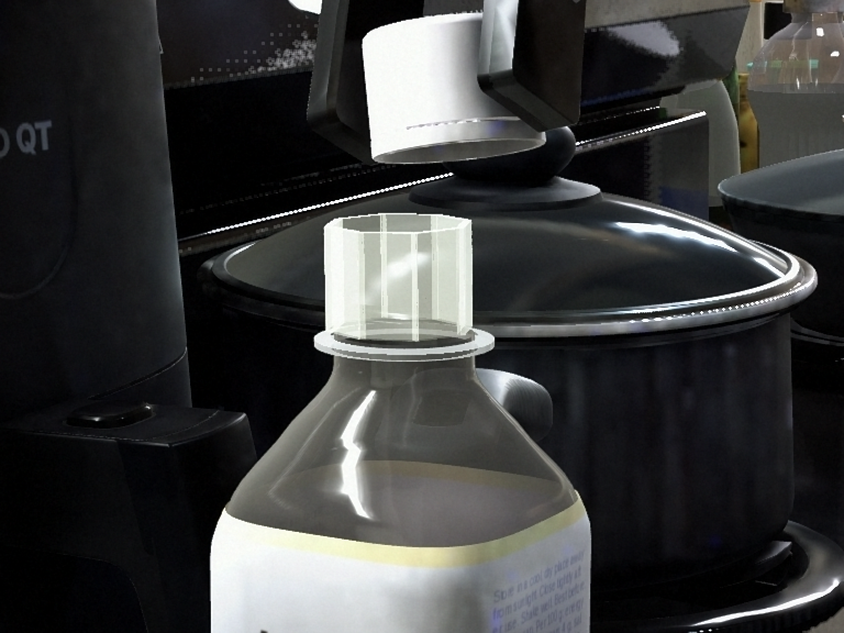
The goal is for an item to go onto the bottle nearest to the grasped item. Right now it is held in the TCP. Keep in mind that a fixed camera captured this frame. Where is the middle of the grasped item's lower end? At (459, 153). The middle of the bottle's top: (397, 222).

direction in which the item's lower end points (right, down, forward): [0.11, 0.99, -0.03]
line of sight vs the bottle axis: 83°
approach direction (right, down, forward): [0.02, 0.99, 0.17]

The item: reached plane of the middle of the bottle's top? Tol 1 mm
no
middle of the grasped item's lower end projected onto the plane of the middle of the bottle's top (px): (460, 216)

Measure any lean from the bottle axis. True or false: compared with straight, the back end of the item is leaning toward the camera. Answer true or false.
false

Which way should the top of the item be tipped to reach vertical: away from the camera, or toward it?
toward

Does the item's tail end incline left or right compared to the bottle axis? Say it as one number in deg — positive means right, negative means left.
-5

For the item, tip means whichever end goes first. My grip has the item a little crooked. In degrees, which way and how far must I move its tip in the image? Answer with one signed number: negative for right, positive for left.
5°

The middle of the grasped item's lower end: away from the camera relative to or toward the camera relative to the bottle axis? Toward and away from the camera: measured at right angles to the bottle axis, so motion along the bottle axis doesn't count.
away

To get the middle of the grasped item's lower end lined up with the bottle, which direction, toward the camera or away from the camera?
toward
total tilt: 12°
